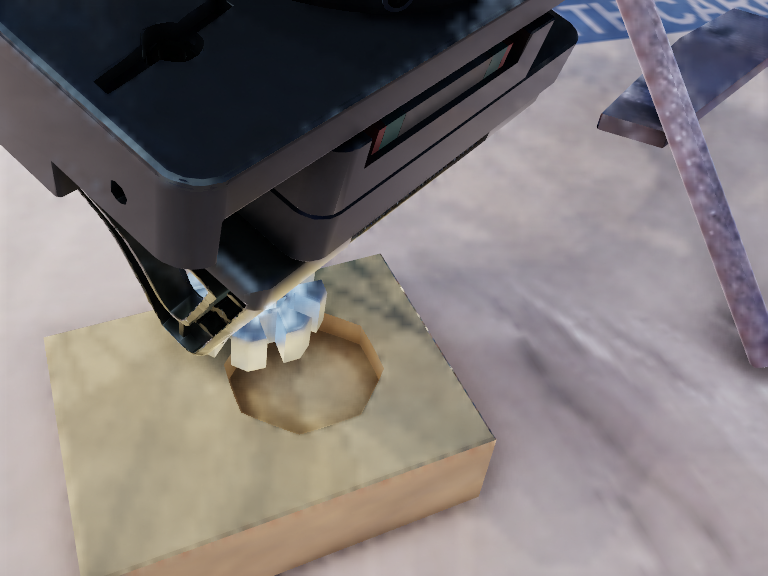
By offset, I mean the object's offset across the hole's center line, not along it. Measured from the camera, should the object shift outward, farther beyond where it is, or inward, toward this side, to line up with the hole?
Inward
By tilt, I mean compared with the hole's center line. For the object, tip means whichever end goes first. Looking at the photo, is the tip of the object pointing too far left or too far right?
It's pointing too far left.
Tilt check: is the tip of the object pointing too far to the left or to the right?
left
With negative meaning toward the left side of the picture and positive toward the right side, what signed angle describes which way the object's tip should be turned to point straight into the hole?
+5°
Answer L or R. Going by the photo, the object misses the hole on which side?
L
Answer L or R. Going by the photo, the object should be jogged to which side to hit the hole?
R
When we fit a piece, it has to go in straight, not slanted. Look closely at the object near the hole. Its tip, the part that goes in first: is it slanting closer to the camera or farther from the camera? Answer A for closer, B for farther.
B
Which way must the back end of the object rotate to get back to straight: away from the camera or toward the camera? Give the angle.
Away from the camera, 5°
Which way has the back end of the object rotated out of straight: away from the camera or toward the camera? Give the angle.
Toward the camera, 5°
